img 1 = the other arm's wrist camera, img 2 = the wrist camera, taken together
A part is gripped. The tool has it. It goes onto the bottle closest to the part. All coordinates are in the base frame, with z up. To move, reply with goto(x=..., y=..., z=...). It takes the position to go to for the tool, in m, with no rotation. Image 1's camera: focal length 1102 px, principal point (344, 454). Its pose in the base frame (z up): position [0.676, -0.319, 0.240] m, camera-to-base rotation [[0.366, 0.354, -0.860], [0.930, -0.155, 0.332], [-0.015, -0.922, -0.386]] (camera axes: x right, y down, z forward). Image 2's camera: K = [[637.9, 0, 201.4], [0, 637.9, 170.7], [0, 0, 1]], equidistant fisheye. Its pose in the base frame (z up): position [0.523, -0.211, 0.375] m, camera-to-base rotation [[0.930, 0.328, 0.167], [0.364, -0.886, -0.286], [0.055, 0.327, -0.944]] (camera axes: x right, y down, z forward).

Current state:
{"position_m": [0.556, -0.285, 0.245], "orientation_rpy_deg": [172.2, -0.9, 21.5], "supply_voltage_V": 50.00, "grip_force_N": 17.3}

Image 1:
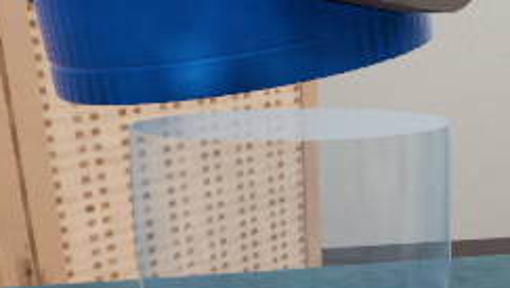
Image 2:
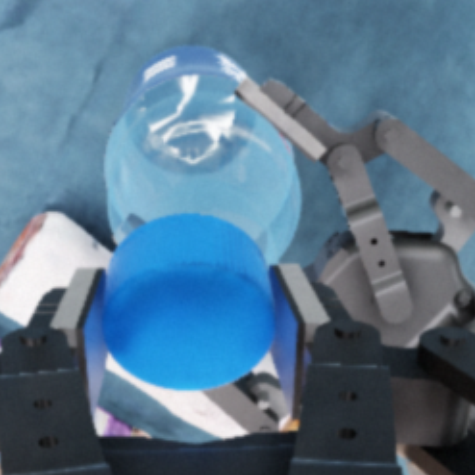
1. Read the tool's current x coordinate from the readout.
0.556 m
